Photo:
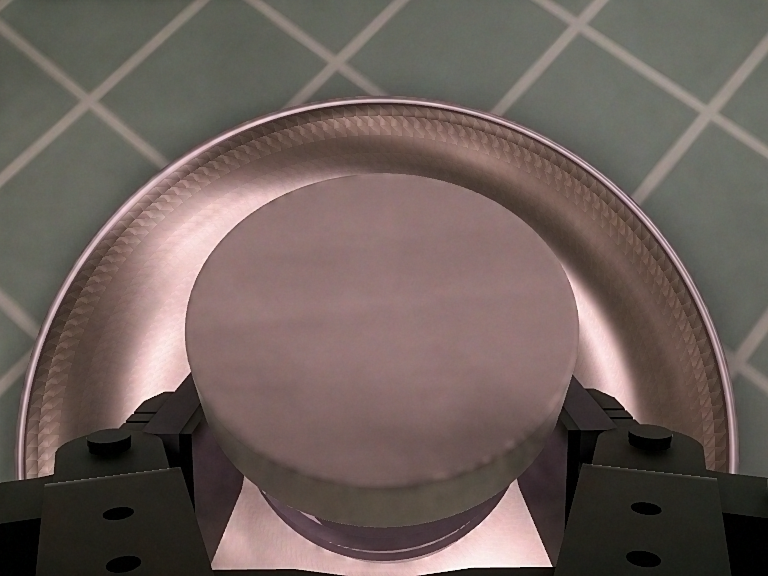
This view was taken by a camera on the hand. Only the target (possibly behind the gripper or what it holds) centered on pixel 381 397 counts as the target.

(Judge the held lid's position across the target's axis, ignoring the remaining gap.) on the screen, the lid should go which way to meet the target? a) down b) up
a
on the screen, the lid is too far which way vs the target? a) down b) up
b
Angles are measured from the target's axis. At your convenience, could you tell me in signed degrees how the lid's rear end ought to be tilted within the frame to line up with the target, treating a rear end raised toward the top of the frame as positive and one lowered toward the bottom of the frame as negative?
-20.0°
